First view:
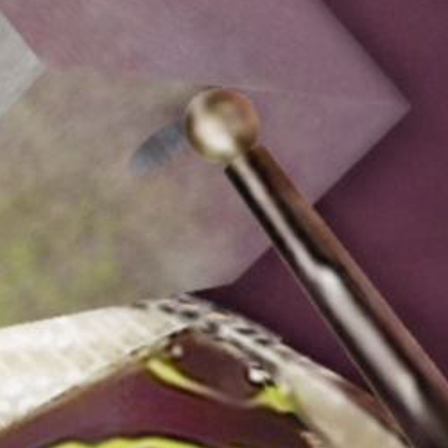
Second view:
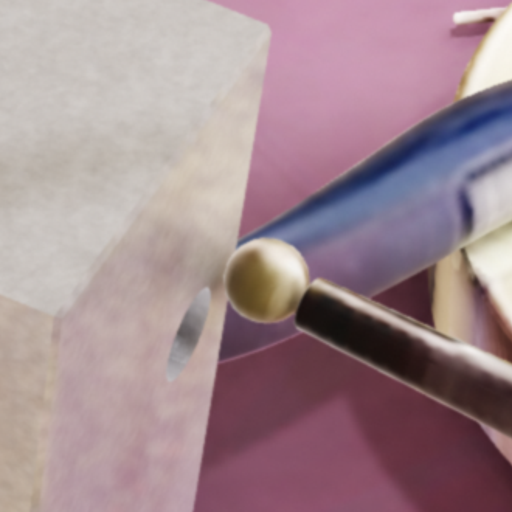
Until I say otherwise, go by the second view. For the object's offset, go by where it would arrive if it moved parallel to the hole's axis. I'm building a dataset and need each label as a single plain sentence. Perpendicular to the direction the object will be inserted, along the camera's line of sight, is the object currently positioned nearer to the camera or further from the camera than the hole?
It is positioned further from the camera.
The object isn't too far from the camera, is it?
Yes, it is.
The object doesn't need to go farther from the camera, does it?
No, it doesn't.
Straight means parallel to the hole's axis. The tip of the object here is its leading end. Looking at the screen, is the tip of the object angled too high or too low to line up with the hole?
Too high
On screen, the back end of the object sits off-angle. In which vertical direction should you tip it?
Up
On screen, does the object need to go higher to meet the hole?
No
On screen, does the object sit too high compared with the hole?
Yes
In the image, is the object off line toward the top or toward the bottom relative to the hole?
Toward the top
